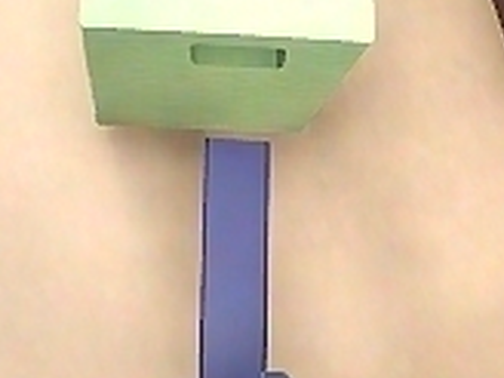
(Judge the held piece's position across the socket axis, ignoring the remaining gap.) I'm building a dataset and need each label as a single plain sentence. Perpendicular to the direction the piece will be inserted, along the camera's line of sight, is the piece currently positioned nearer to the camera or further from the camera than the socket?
It is positioned further from the camera.
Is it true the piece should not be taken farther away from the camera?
Yes
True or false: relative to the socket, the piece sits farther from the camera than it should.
True
